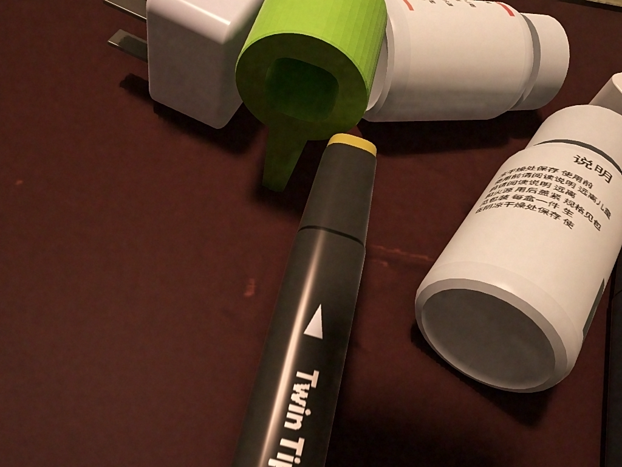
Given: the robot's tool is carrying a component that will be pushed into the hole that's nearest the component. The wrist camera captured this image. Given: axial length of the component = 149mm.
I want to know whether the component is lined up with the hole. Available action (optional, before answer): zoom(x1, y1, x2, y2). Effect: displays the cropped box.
zoom(190, 0, 540, 350)
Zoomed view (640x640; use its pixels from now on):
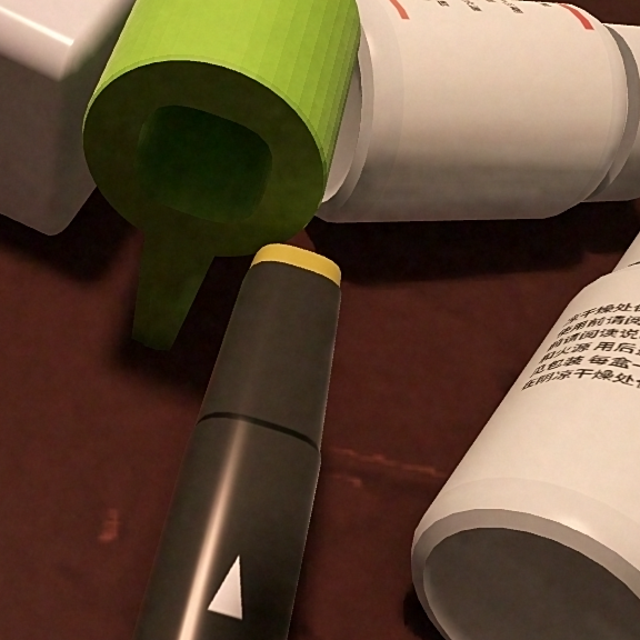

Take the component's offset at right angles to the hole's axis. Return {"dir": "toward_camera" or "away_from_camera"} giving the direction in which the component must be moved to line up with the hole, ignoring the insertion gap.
{"dir": "toward_camera"}

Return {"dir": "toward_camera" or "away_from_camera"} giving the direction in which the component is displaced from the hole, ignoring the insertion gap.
{"dir": "away_from_camera"}

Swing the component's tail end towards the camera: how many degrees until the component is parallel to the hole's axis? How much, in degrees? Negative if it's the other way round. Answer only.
6

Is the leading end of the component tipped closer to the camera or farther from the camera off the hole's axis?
closer

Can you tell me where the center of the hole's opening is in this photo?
[201, 167]

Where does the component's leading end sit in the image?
[294, 272]

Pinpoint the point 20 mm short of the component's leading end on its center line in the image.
[262, 411]

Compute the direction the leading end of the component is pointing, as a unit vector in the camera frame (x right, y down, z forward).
[0.22, -0.85, 0.47]

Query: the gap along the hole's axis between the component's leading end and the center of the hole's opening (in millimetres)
2.9

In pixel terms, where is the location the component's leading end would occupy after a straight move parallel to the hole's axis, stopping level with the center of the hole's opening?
[299, 255]

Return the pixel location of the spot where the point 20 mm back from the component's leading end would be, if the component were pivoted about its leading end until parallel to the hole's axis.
[263, 400]
